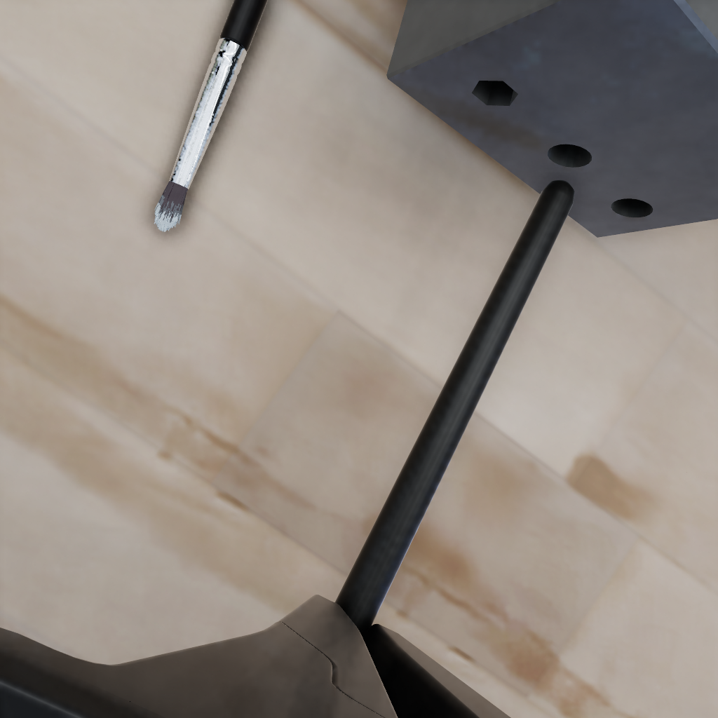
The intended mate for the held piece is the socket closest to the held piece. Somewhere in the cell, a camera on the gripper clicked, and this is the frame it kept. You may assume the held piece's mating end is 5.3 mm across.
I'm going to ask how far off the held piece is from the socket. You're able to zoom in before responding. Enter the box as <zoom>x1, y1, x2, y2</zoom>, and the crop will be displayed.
<zoom>398, 70, 718, 390</zoom>
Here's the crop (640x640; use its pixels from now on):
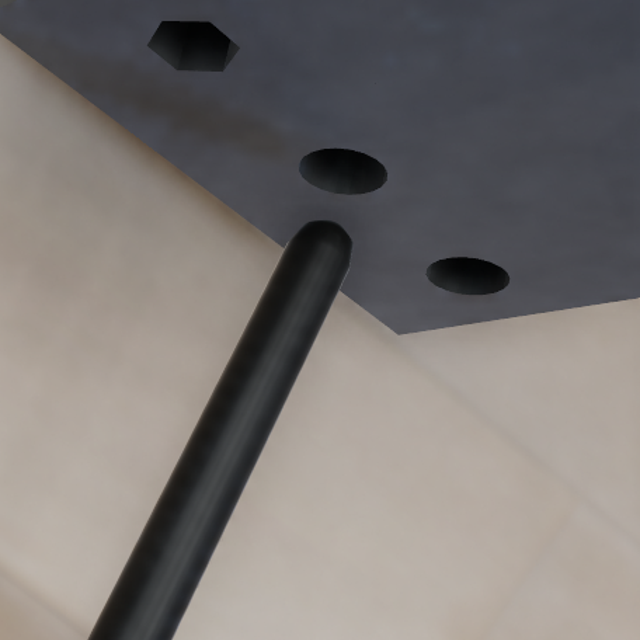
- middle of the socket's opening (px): (342, 172)
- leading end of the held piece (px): (332, 226)
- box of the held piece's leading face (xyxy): [305, 210, 360, 242]
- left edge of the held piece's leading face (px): (305, 216)
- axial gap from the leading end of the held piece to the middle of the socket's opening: 5 mm
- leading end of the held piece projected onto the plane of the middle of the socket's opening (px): (344, 171)
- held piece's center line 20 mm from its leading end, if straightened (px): (278, 475)

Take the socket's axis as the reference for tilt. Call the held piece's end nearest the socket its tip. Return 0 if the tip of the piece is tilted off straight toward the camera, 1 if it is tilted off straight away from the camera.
0

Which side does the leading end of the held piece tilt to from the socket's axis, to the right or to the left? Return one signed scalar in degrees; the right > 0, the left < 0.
13

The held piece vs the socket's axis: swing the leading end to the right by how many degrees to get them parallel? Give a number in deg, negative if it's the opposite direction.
-13
